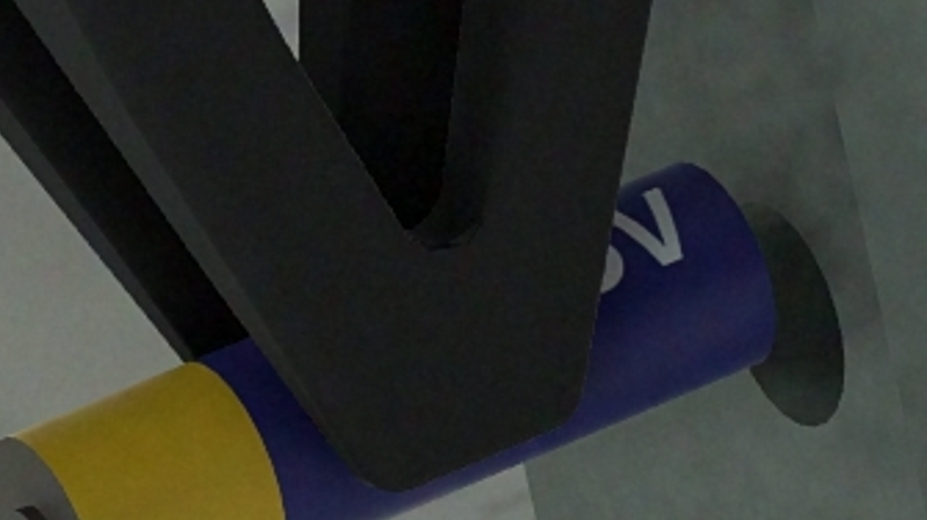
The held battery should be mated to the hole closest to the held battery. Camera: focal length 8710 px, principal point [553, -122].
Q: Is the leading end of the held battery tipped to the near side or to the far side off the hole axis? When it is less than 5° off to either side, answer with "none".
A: none
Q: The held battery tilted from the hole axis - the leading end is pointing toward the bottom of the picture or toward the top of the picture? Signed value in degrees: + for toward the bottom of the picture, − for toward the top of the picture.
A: -4
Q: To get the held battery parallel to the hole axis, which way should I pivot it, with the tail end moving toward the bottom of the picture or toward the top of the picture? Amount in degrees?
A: up, 4°
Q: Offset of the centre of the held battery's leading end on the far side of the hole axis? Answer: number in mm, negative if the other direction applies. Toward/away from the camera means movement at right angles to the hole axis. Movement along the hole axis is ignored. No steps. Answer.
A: -2.2
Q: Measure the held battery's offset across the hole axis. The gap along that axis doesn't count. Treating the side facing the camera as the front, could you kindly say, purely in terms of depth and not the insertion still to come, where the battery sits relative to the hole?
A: In front of it
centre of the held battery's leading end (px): [719, 262]
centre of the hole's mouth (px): [781, 314]
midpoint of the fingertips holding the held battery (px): [414, 437]
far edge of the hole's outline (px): [732, 330]
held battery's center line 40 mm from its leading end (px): [166, 492]
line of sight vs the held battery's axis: 65°
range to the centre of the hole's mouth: 54.7 cm
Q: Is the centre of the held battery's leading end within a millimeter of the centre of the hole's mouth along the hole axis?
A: no
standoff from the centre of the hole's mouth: 4.1 mm
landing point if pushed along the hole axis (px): [775, 243]
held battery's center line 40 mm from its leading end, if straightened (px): [155, 448]
